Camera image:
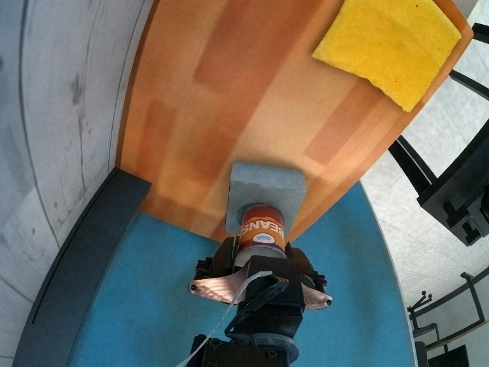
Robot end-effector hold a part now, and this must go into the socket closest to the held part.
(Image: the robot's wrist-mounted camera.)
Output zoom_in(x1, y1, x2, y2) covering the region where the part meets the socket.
zoom_in(200, 160, 320, 280)
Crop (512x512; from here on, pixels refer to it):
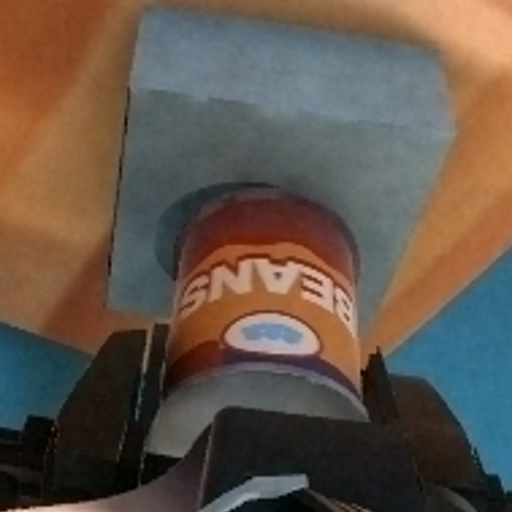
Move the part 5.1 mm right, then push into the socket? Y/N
No. That move goes the wrong way. Tilt the part's tail end 10.9° to the far side, pivoting on its leading end. Move the part 5.1 mm left. Then slide it straight in.
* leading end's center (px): (266, 263)
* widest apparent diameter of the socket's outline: 186 px
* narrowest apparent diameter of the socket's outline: 122 px
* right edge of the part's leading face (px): (359, 266)
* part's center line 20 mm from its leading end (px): (264, 320)
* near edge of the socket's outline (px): (246, 181)
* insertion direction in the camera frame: [0.07, -0.65, 0.76]
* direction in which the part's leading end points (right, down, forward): [0.09, -0.50, 0.86]
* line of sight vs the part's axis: 39.4°
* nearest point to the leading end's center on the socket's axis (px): (245, 263)
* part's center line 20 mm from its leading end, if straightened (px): (265, 331)
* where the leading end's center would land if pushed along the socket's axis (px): (266, 248)
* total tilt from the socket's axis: 11.0°
